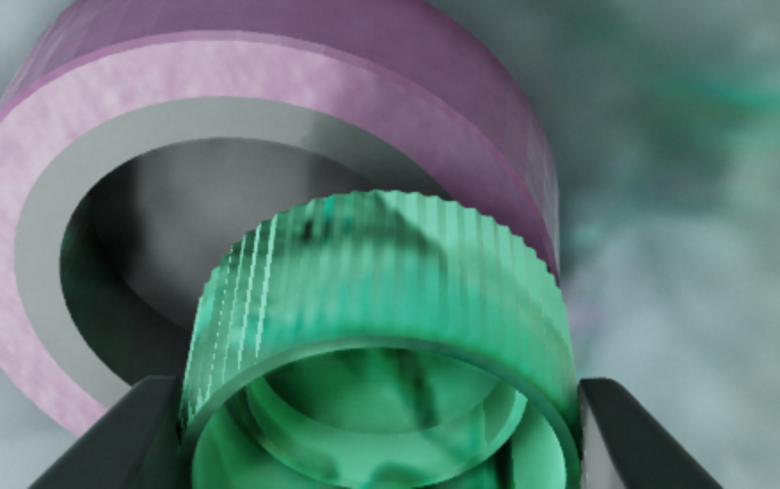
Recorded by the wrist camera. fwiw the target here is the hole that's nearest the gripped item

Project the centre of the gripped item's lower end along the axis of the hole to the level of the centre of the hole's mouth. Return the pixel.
[386, 307]

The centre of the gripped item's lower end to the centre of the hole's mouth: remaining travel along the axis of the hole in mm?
2.8 mm

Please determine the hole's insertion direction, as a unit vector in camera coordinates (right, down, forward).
[0.07, -0.54, 0.84]

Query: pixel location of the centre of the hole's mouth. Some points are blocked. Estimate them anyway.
[252, 295]

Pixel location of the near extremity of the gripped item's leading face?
[417, 184]

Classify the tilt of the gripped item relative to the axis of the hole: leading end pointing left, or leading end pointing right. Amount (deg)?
5 degrees left

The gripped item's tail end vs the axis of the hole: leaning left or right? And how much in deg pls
5 degrees right

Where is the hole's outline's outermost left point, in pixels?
[59, 258]

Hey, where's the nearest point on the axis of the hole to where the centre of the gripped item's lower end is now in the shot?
[246, 317]

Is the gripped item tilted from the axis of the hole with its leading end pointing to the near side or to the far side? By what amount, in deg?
1 degree to the far side

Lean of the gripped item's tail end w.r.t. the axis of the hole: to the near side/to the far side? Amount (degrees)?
1 degree to the near side

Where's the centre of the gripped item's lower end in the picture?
[382, 329]

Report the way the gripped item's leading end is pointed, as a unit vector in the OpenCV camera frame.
[-0.01, -0.53, 0.85]

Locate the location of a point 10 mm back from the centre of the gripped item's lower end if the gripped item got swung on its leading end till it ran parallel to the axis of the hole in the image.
[370, 417]
